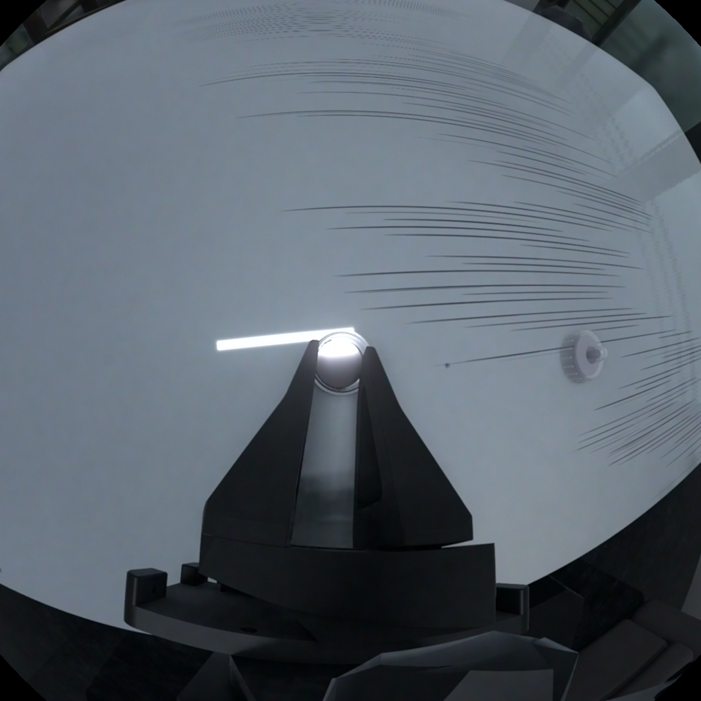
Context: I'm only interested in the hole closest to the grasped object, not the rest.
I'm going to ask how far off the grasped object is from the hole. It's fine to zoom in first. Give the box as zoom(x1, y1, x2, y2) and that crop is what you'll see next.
zoom(270, 300, 390, 420)
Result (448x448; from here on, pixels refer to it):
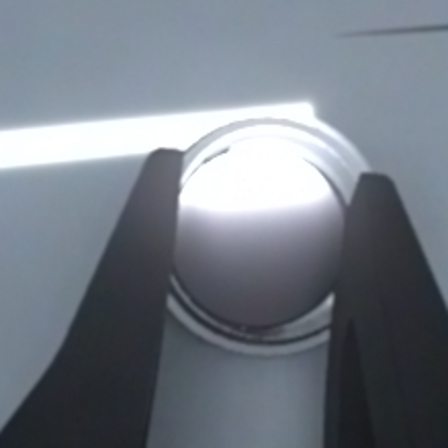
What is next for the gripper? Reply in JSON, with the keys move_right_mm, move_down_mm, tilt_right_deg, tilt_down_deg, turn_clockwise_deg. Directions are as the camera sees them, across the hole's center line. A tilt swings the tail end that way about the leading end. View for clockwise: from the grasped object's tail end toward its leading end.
{"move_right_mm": 2.1, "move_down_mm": -1.7, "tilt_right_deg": 0, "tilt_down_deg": 1, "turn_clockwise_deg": 0}
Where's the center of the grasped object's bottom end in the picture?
(256, 239)
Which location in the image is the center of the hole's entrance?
(272, 226)
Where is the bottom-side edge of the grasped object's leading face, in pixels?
(256, 329)
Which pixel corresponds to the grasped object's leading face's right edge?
(344, 240)
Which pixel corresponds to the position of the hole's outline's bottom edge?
(271, 325)
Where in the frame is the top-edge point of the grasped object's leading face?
(256, 151)
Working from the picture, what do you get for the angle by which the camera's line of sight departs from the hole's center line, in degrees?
7 degrees
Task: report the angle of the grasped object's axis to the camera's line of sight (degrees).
7 degrees
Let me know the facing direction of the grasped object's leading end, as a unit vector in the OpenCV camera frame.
[-0.13, 0.12, 0.98]
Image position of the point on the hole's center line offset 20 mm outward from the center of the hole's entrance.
(292, 211)
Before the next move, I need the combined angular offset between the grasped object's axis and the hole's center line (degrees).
1 degree
